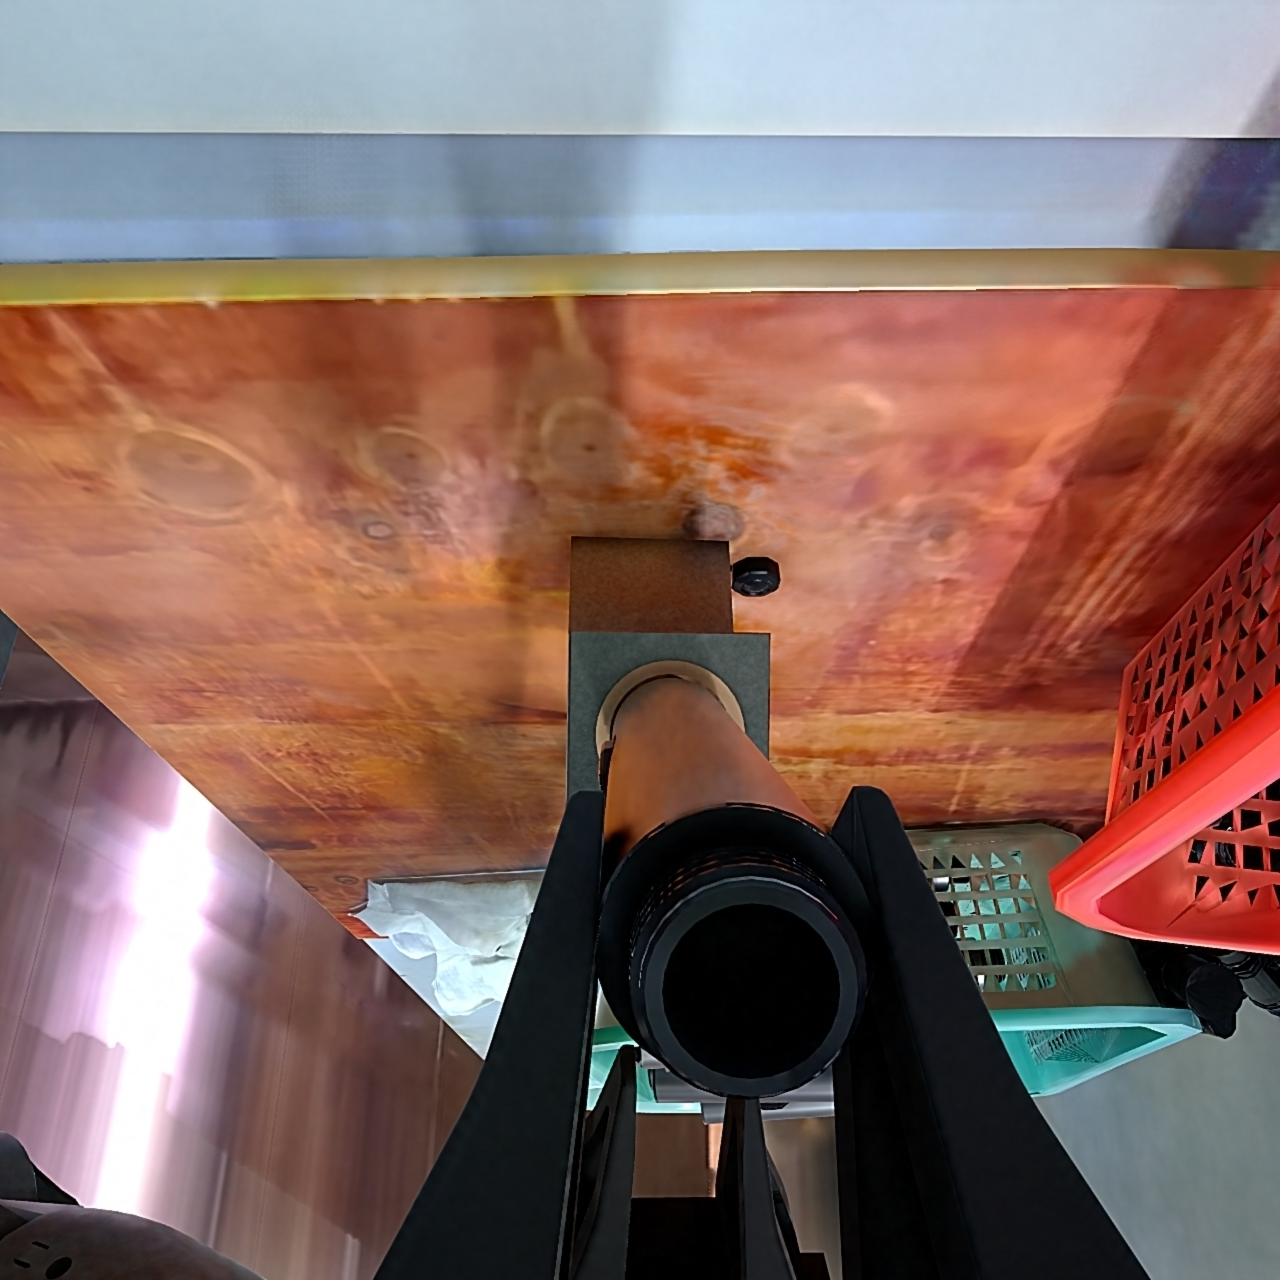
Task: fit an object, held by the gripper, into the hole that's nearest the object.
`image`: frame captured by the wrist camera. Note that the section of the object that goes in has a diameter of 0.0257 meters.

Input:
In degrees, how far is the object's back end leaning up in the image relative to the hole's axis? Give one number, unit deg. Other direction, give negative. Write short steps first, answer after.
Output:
Leading end at (670, 735)
50 mm back along its center line: (682, 774)
If it were straight, that would be at (699, 755)
The difference has a component of 19.1 px down in the image
At about 5.76 px/mm, that's 19.1 / 5.76 = 3.3 mm
Its back end leans asin(3.3 / 50) = 4° that way, so its leading end points up in the image
So: -4
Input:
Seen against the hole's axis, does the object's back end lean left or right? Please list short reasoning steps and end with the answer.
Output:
Leading end at (670, 735)
50 mm back along its center line: (682, 774)
If it were straight, that would be at (699, 755)
The difference has a component of 16.4 px left
At about 5.72 px/mm, that's 16.4 / 5.72 = 2.9 mm
Its back end leans asin(2.9 / 50) = 3° that way, so its leading end points right
So: left
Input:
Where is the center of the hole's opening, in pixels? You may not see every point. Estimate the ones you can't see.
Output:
(670, 735)
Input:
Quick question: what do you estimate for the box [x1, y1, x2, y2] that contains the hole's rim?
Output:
[609, 674, 731, 796]
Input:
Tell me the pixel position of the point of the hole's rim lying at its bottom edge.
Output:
(670, 796)
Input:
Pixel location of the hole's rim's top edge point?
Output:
(670, 673)
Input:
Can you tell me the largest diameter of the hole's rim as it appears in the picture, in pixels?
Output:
123
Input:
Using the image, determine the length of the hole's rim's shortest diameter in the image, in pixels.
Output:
121
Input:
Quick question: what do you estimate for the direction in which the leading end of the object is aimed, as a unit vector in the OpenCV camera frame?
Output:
[-0.01, -0.05, 1.00]
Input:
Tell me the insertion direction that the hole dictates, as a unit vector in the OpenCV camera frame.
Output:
[-0.07, 0.02, 1.00]
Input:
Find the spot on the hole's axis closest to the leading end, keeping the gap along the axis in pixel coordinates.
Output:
(671, 735)
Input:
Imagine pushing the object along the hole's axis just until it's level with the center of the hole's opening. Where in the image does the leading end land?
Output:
(670, 735)
